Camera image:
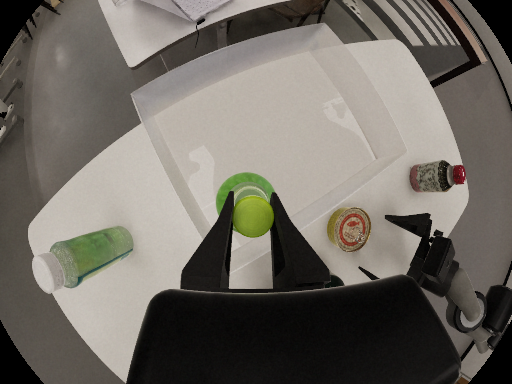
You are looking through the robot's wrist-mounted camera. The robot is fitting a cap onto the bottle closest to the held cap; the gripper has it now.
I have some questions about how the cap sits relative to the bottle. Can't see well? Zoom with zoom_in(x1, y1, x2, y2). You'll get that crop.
zoom_in(200, 170, 300, 270)
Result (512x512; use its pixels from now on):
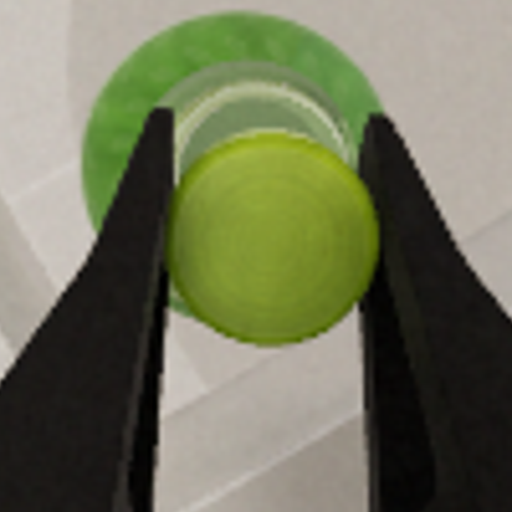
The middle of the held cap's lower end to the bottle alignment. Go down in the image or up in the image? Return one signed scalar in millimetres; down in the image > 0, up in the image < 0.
-7
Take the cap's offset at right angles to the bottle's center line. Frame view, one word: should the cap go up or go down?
up
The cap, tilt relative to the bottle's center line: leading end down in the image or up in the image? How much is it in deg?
1.2 degrees up
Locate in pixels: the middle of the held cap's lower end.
(268, 232)
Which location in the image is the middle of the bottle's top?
(263, 181)
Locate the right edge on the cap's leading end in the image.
(371, 231)
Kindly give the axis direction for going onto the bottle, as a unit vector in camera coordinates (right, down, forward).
[-0.12, 0.02, 0.99]
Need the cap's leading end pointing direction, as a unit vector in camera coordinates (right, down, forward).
[-0.06, -0.01, 1.00]
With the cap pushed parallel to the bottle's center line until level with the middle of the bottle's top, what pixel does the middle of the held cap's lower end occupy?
(266, 230)
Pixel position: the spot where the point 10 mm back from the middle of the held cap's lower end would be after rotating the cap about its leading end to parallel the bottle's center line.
(276, 239)
